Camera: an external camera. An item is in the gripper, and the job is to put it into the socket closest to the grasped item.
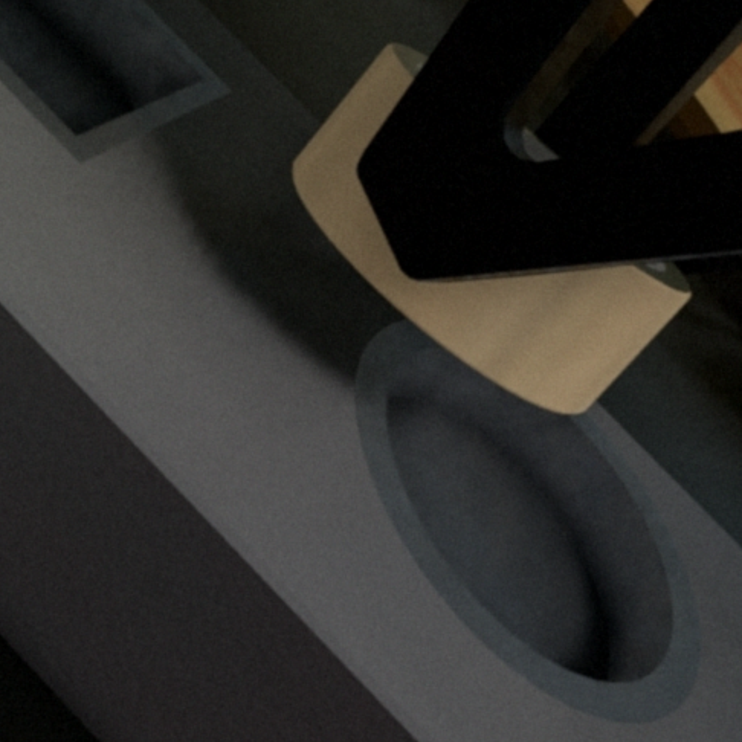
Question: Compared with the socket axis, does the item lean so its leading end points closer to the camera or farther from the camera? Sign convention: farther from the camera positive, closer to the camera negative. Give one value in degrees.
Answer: -13
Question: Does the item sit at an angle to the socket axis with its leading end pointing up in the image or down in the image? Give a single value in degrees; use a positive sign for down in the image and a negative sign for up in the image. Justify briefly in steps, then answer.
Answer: Leading end at [439, 281]
10 mm back along its center line: [497, 213]
If it were straight, that would be at [500, 224]
The difference has a component of 11.1 px up in the image
At about 9.21 px/mm, that's 11.1 / 9.21 = 1.2 mm
Its tail end leans asin(1.2 / 10) = 7° that way, so its leading end points down in the image
=> +7
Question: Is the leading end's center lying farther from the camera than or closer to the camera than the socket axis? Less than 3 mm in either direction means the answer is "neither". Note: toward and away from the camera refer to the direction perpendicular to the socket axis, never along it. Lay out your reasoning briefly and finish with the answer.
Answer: Leading end at [439, 281], socket at [533, 501]
Gap along the axis ≈ 10.3 mm
Pushed straight in, it lands at [381, 336]
Its miss has a component of 8.0 px closer to the camera
Scale that way ≈ 4.37 px/mm
Offset = 8.0 / 4.37 = 1.8 mm
=> neither
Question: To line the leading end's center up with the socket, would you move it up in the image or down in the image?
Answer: down
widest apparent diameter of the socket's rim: 398 px
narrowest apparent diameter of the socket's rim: 190 px
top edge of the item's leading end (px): [304, 158]
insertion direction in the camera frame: [-0.60, 0.64, 0.47]
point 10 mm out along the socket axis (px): [596, 452]
